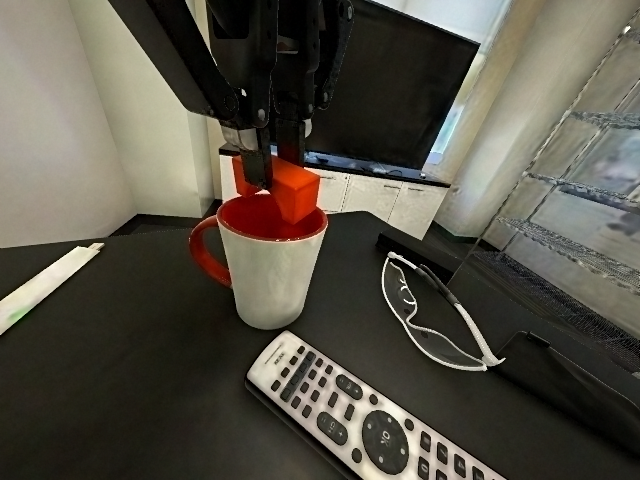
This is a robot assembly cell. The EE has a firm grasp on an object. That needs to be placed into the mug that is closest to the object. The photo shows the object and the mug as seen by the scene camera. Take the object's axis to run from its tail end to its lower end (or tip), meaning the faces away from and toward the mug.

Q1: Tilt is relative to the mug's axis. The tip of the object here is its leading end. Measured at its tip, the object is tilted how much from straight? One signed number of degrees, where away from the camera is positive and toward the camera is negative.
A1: +11°

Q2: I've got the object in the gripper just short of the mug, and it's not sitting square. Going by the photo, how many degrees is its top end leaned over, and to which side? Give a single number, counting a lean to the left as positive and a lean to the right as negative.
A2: 3°

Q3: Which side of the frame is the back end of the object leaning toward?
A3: Left
